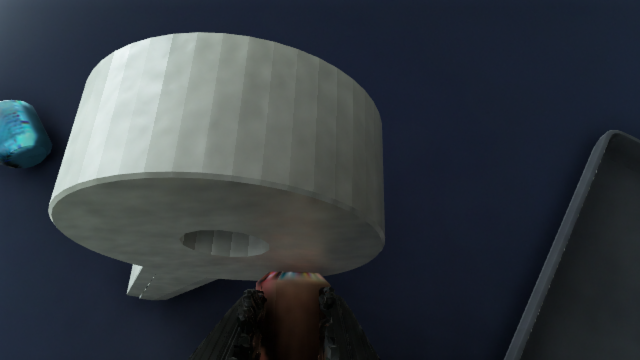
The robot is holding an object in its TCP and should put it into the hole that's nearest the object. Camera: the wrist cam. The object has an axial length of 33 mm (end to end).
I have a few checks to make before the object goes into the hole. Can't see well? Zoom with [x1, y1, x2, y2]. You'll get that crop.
[150, 40, 470, 360]
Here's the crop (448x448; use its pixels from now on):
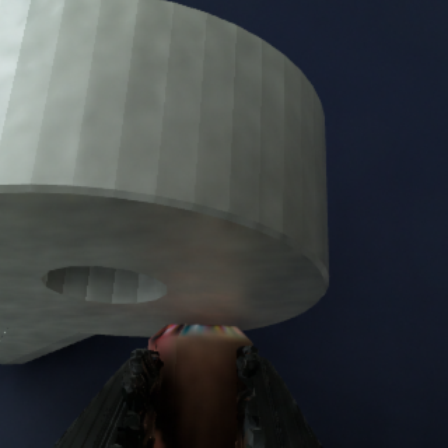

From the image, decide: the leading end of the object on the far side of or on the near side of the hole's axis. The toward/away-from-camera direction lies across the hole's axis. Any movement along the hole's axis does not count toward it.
far side

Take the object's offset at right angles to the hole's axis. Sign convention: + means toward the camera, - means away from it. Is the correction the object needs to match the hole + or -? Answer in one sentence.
The correction is +.

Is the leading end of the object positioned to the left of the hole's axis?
no

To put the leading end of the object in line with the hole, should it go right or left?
left

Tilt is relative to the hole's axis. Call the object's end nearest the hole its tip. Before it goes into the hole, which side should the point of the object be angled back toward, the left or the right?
It should be angled back toward the right.

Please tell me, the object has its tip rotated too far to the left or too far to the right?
Too far to the left.

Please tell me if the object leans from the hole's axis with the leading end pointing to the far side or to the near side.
near side

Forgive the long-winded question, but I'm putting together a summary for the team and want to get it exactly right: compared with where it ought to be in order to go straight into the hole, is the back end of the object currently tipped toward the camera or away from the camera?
Away
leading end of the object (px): (201,326)
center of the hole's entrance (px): (105,286)
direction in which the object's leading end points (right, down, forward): [0.03, -0.97, 0.25]
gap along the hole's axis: 2 mm
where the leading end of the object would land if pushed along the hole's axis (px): (202,312)
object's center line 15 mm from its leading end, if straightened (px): (195,427)
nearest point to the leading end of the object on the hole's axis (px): (103,301)
